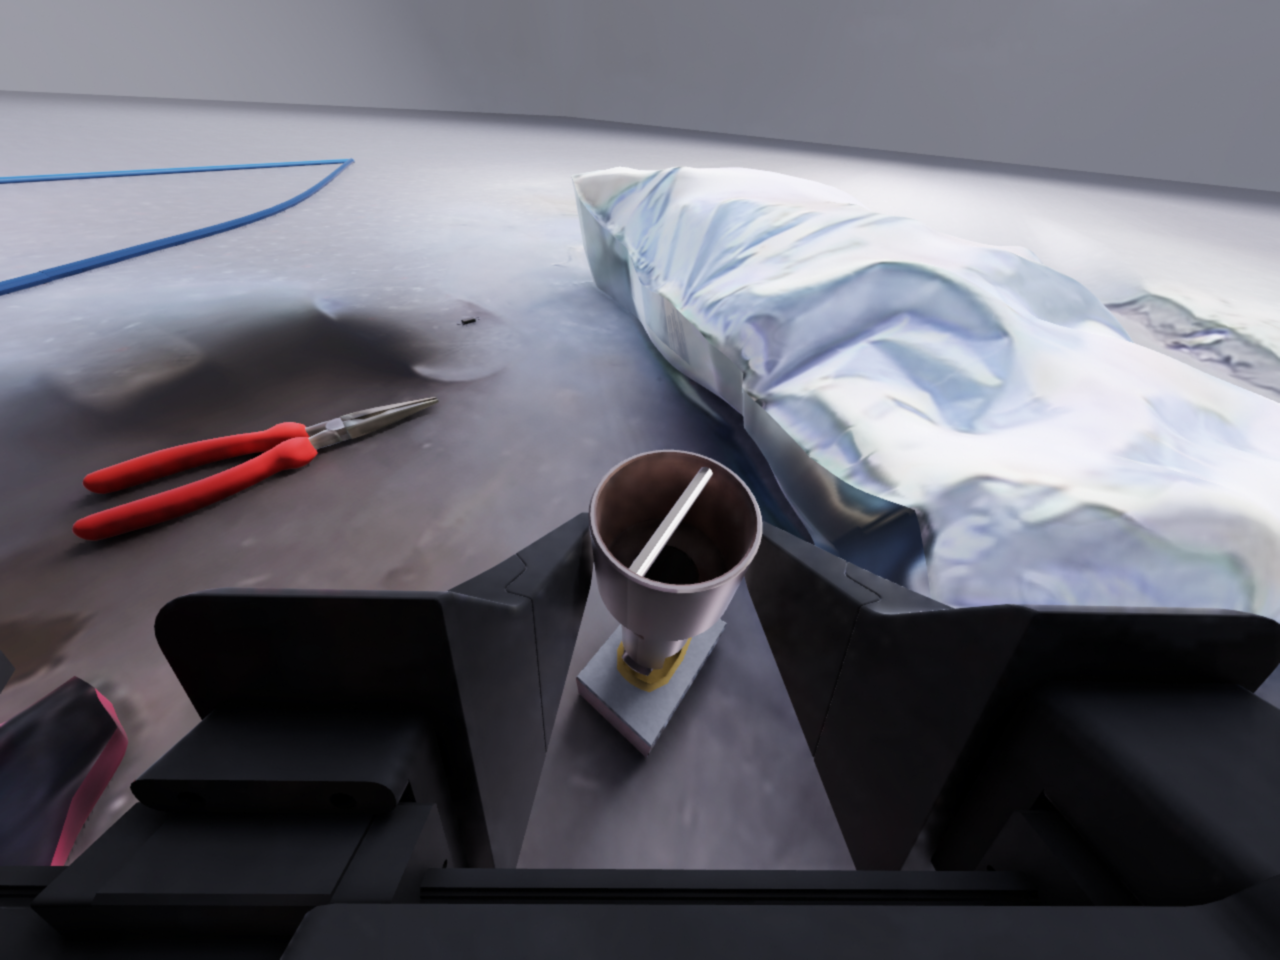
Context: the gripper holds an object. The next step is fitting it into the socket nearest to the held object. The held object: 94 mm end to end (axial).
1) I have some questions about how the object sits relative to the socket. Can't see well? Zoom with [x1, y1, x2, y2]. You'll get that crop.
[480, 400, 840, 760]
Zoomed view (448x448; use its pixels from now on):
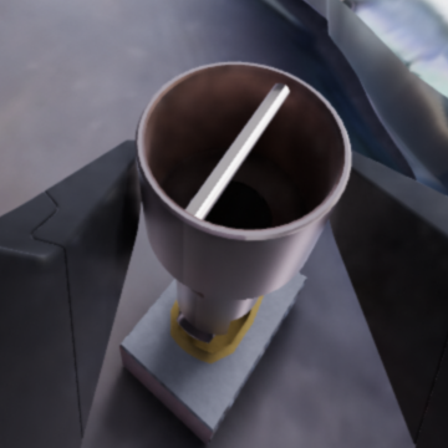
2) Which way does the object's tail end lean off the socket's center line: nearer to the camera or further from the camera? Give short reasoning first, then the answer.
If it were straight, the object would be seen about 23° from end-on
It's seen about 18° from end-on
Its tail end leans 23 - 18 = 5° nearer to the camera, so its bottom points further from the camera
Answer: Nearer
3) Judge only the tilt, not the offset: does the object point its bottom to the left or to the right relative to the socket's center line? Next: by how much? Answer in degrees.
Right, 1°
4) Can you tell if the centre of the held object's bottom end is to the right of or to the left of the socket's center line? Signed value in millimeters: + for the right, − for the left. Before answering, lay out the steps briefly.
Bottom at (216, 292), socket at (219, 300)
Gap along the axis ≈ 3.8 mm
Pushed straight in, it lands at (215, 297)
Its miss has a component of 4.6 px to the left
Scale that way ≈ 2.81 px/mm
Offset = 4.6 / 2.81 = 1.6 mm
Answer: -1.6
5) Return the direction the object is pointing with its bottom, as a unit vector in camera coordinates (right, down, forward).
[-0.03, 0.65, 0.76]
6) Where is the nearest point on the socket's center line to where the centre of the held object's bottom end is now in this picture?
(220, 296)
